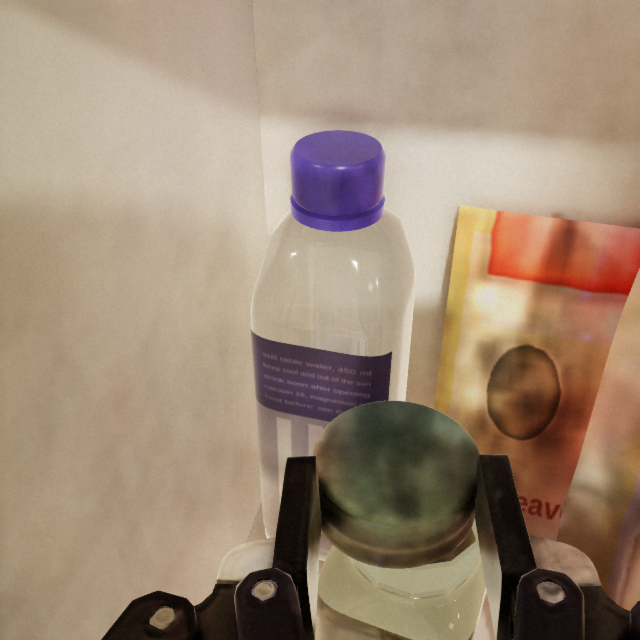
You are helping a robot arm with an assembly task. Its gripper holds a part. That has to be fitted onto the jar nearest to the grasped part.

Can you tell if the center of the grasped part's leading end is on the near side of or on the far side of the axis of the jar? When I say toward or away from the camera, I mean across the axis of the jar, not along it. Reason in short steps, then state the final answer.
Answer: Lower end at (392, 497), jar at (415, 508)
Gap along the axis ≈ 6.5 mm
Pushed straight on, it lands at (391, 512)
Its miss has a component of 7.2 px to the near side
Scale that way ≈ 2.91 px/mm
Offset = 7.2 / 2.91 = 2.5 mm
So: near side
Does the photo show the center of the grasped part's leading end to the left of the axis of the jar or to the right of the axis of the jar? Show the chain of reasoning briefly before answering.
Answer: Lower end at (392, 497), jar at (415, 508)
Gap along the axis ≈ 6.5 mm
Pushed straight on, it lands at (391, 512)
Its miss has a component of 23.4 px left
Scale that way ≈ 3.65 px/mm
Offset = 23.4 / 3.65 = 6.4 mm
So: left
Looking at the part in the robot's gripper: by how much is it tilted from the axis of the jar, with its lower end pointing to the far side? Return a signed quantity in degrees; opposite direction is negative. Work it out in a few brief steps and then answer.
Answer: If it were straight, the part would be seen about 40° from end-on
It's seen about 41° from end-on
Its top leans 41 - 40 = 1° to the far side, so its lower end points to the near side
So: -1
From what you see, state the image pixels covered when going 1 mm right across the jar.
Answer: 3.7
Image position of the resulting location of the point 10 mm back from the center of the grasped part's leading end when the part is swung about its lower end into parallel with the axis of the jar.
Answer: (394, 472)
